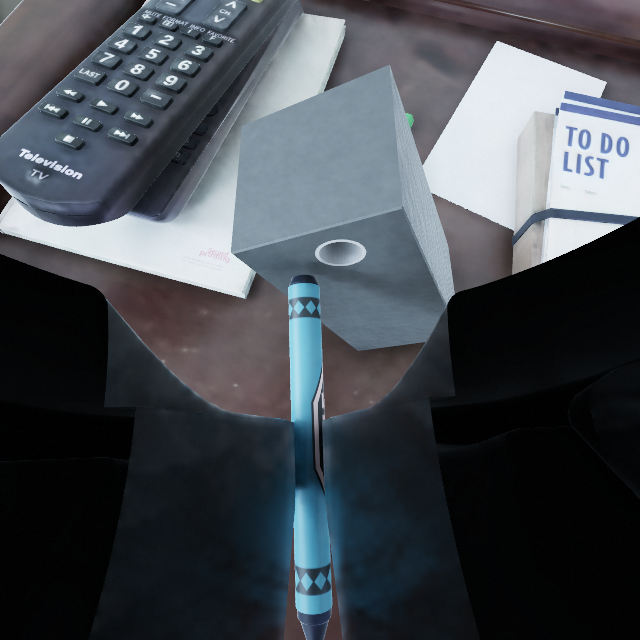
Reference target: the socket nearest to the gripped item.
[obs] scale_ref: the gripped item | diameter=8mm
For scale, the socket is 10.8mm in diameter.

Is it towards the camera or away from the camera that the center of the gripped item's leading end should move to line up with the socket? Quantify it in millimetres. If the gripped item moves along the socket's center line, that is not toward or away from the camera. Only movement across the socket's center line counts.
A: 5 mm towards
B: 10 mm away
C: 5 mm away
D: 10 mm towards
A
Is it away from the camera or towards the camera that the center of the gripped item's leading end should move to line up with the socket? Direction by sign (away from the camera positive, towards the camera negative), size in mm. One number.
-5
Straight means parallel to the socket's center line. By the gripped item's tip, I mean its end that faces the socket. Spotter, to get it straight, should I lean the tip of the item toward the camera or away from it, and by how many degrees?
Away from the camera, 9.4°
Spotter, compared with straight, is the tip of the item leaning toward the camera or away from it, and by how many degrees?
Toward the camera, 9.4°
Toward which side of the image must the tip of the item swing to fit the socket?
Right
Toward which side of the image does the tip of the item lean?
Left
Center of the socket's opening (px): (340, 253)
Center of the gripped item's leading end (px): (303, 276)
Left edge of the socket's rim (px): (318, 253)
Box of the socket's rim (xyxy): [318, 241, 362, 264]
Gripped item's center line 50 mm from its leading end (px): (310, 483)
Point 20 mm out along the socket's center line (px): (342, 329)
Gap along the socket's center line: 4 mm
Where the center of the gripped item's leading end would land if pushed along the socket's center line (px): (303, 262)
